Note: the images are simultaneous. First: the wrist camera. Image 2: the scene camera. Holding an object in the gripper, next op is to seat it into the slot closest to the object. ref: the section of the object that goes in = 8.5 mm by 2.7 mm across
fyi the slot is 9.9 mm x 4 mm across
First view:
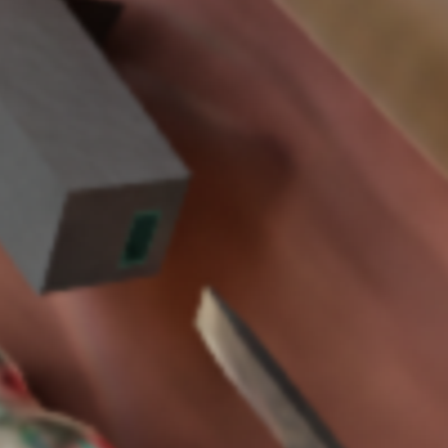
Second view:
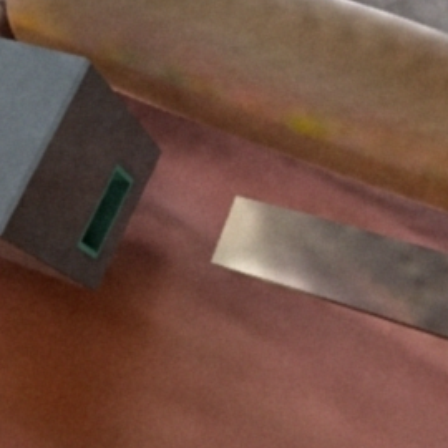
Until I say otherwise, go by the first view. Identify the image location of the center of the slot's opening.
(140, 238)

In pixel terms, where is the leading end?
(202, 304)

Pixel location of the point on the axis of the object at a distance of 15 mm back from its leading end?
(260, 379)

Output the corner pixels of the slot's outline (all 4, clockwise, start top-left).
(135, 216), (159, 213), (144, 259), (120, 263)

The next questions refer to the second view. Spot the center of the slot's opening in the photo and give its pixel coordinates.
(106, 211)

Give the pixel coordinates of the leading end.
(224, 229)

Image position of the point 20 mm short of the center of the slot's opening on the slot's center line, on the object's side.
(249, 258)

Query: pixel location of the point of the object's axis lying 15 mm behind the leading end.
(343, 265)

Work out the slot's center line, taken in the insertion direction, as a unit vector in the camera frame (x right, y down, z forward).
[-0.91, -0.29, 0.31]

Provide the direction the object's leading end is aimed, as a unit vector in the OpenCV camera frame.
[-0.92, -0.29, 0.28]

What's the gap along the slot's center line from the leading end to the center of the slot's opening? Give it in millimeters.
15.6 mm

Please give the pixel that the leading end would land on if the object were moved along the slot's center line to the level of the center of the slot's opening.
(115, 195)

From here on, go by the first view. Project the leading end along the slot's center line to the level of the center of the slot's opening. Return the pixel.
(145, 226)

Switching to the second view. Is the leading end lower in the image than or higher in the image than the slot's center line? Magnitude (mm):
Higher, 2.3 mm

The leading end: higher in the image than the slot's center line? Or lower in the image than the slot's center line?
Higher

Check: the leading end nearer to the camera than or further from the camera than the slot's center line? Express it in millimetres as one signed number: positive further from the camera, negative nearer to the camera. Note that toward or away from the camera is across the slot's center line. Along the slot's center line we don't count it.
0.8

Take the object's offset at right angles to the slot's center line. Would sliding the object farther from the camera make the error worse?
Yes

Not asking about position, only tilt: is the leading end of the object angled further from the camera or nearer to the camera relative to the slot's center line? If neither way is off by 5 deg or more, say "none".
none

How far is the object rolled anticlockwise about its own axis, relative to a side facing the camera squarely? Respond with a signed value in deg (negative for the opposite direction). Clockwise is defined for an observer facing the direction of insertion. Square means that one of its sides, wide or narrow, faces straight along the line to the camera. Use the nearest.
-11

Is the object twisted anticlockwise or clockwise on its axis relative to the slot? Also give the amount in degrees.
Anticlockwise, 4 deg
